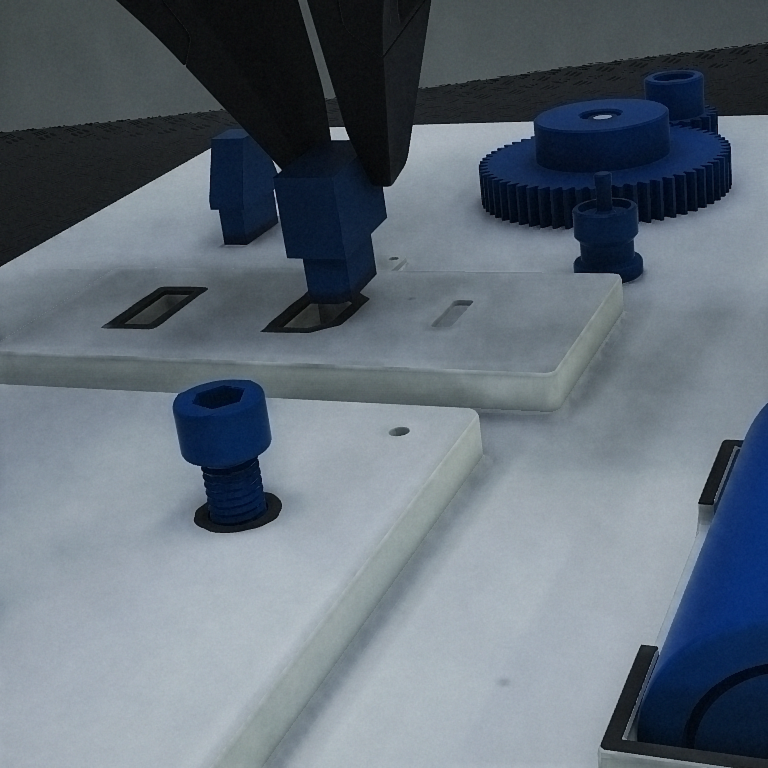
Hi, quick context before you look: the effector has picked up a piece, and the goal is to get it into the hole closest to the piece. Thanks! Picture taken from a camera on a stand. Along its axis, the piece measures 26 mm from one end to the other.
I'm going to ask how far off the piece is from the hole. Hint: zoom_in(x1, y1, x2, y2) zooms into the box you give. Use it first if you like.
zoom_in(250, 160, 500, 410)
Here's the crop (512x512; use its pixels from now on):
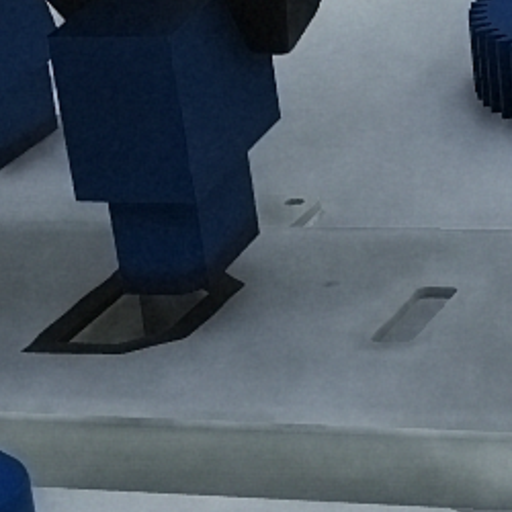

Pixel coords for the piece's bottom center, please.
[196, 258]

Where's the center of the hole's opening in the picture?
[143, 308]

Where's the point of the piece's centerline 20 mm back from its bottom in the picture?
[164, 58]

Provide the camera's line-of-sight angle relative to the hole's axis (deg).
70.6 degrees

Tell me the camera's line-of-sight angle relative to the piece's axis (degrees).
67.9 degrees

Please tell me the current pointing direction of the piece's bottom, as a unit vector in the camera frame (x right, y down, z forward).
[0.13, 0.89, 0.44]

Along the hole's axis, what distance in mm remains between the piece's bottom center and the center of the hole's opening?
4.9 mm

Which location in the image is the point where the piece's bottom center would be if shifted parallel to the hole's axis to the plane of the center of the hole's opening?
[203, 307]

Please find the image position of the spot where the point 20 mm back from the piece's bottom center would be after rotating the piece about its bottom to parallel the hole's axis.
[168, 53]

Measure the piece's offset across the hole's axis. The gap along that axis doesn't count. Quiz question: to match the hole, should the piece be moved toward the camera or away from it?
Away from it

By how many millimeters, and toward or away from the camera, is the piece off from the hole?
2.2 mm toward the camera.

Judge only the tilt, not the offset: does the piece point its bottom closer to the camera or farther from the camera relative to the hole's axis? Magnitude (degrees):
farther, 3.5 degrees

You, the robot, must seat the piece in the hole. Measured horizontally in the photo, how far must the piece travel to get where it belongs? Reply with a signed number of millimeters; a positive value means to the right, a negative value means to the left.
-5.7 mm

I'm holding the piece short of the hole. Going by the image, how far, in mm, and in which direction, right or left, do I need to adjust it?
5.7 mm, left

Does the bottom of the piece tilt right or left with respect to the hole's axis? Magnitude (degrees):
right, 1.2 degrees
